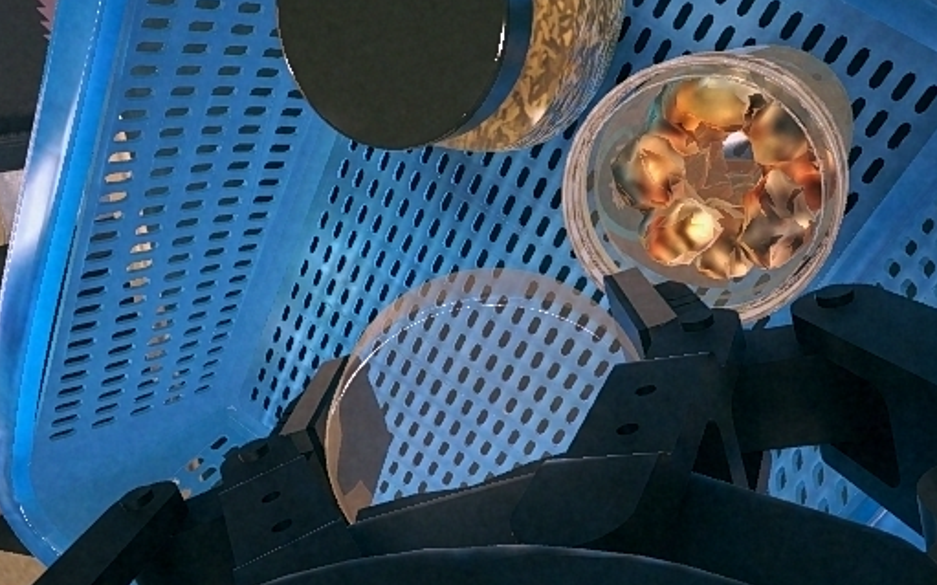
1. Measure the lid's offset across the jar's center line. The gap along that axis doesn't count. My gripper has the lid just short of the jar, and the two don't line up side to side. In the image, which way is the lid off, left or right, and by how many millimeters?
Left, 23.0 mm
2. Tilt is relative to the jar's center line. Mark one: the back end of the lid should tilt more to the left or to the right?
left
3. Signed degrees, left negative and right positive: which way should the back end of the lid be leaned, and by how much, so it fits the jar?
-23°
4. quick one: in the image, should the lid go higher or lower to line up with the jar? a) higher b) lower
a
